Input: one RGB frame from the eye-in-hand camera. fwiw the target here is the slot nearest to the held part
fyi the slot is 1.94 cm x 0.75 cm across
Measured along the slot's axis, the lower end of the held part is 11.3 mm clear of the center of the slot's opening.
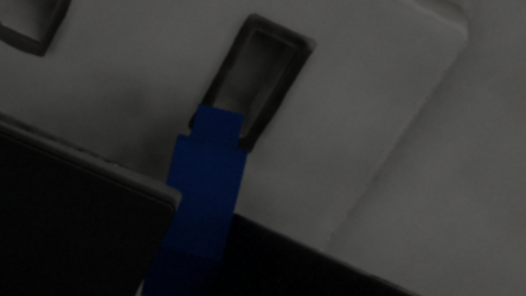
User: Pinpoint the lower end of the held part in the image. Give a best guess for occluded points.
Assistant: x=209, y=156

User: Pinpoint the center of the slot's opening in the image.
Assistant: x=249, y=87

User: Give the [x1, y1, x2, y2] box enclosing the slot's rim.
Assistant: [202, 28, 299, 141]

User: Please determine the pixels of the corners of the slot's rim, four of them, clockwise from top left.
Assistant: x=255, y=28, x=299, y=49, x=244, y=141, x=202, y=122

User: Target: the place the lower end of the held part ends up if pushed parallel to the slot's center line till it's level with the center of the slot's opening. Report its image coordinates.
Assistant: x=218, y=116

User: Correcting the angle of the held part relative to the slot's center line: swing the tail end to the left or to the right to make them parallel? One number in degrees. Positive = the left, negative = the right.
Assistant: -1.3

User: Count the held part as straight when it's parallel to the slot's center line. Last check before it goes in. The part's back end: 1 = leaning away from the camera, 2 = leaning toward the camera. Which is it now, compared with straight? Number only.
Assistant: 1

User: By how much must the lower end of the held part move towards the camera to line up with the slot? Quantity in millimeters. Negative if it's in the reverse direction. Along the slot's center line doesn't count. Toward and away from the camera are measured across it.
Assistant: 7

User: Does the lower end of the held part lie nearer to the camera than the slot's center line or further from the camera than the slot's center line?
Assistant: further

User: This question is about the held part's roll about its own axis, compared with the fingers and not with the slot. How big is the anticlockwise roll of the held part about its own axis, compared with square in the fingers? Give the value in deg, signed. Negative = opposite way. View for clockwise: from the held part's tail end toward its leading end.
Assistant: 12.7

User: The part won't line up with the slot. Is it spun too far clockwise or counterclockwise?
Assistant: It's spun 14.0° too far counterclockwise.
